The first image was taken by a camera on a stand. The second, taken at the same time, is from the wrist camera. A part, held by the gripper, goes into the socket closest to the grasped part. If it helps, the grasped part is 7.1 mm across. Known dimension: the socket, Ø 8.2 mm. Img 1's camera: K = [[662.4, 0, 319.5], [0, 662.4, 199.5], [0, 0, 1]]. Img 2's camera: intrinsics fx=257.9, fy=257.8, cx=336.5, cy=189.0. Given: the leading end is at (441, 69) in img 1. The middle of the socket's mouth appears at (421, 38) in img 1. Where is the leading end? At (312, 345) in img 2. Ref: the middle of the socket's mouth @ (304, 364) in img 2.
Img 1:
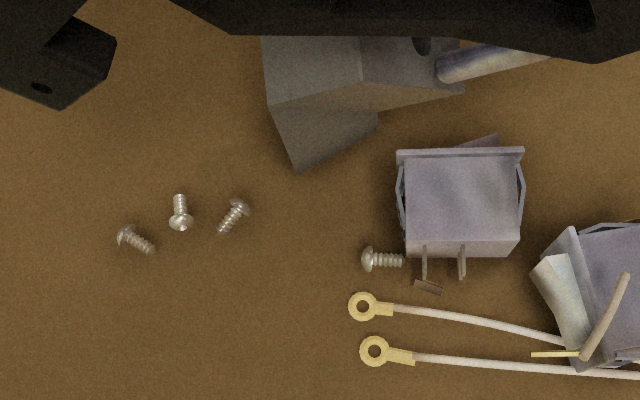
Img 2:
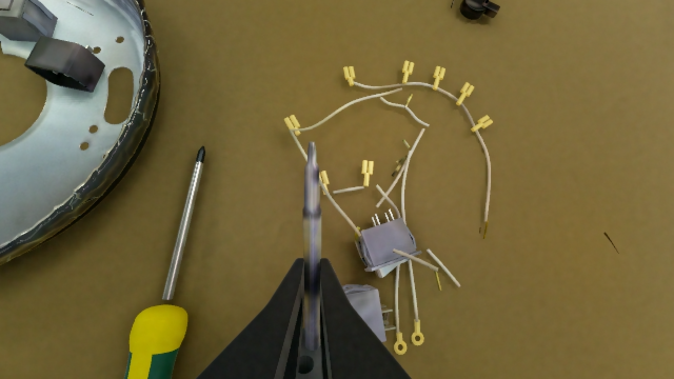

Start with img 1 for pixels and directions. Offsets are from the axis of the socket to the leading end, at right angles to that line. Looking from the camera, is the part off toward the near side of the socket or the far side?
Far side

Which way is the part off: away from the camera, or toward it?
away

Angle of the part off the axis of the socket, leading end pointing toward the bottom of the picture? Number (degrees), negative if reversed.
0

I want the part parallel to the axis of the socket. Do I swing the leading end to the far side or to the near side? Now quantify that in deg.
Far side, 1 deg

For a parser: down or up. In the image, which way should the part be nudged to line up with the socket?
up
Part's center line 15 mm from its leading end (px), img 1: (501, 53)
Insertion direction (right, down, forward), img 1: [-0.74, 0.09, 0.66]
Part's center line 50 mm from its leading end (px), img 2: (312, 252)
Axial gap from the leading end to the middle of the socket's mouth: 0.4 mm
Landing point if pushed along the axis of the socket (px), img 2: (312, 345)
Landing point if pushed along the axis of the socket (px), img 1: (439, 69)
